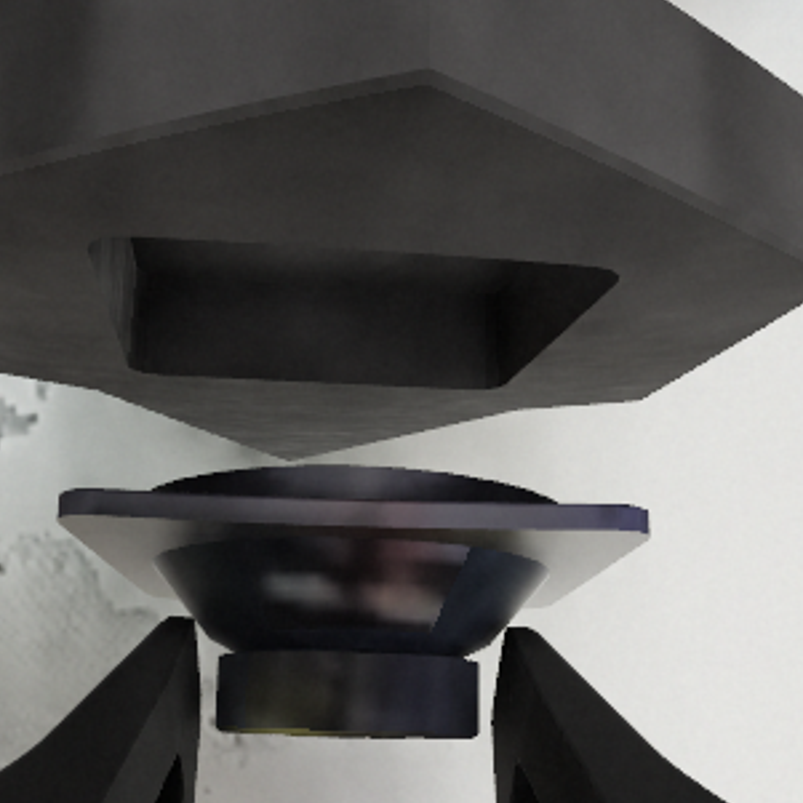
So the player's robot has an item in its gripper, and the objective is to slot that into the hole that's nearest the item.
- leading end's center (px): (352, 511)
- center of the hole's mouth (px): (335, 329)
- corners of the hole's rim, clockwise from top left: (81, 234), (631, 269), (498, 391), (130, 373)
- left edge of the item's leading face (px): (141, 503)
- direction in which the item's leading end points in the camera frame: [0.02, -0.94, 0.35]
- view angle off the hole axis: 73°
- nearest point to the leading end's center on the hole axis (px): (331, 516)
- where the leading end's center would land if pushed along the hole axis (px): (356, 317)
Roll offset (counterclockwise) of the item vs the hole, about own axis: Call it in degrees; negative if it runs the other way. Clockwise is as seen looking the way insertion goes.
6
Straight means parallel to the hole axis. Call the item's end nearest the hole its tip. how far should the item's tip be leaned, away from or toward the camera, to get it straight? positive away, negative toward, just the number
-6°
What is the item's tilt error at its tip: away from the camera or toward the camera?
The tip is off by 6° away from the camera.
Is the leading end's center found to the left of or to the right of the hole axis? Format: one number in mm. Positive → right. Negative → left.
2.4
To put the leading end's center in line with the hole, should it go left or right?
left
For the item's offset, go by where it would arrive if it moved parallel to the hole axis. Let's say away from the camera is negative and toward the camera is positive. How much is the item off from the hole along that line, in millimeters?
+5.3 mm
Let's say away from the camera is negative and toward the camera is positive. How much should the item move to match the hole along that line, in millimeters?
-5.3 mm
